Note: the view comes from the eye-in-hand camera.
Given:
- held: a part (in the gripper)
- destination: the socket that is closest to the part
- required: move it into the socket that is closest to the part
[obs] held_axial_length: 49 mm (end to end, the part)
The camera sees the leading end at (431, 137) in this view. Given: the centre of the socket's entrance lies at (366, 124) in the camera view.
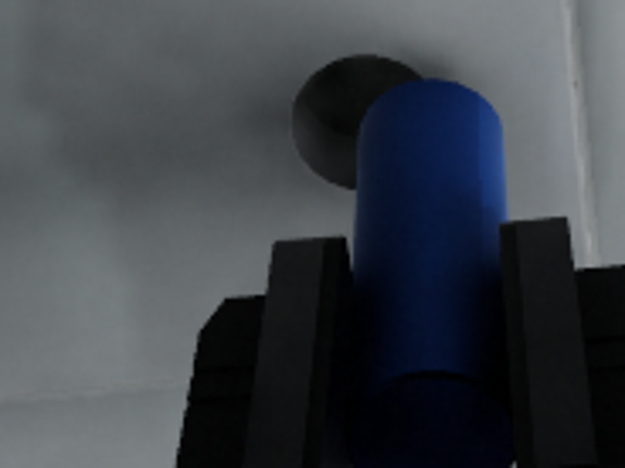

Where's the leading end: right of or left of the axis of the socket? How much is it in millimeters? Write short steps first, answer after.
Leading end at (431, 137), socket at (366, 124)
Gap along the axis ≈ 3.4 mm
Pushed straight in, it lands at (430, 124)
Its miss has a component of 64.7 px right
Scale that way ≈ 8.88 px/mm
Offset = 64.7 / 8.88 = 7.3 mm
Final answer: 7.3 mm right
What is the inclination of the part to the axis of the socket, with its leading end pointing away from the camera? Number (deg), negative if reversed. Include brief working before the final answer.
If it were straight, the part would be seen about 26° from end-on
It's seen about 34° from end-on
Its tail end leans 34 - 26 = 8° away from the camera, so its leading end points towards the camera
Final answer: -8
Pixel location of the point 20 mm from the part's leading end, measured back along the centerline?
(431, 246)
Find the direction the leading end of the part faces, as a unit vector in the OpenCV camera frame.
[0.01, -0.51, 0.86]
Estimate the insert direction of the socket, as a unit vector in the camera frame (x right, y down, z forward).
[0.00, -0.38, 0.92]
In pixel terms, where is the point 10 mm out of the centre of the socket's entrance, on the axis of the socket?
(364, 164)
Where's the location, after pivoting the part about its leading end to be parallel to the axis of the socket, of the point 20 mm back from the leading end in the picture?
(433, 223)
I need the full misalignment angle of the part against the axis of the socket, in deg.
8
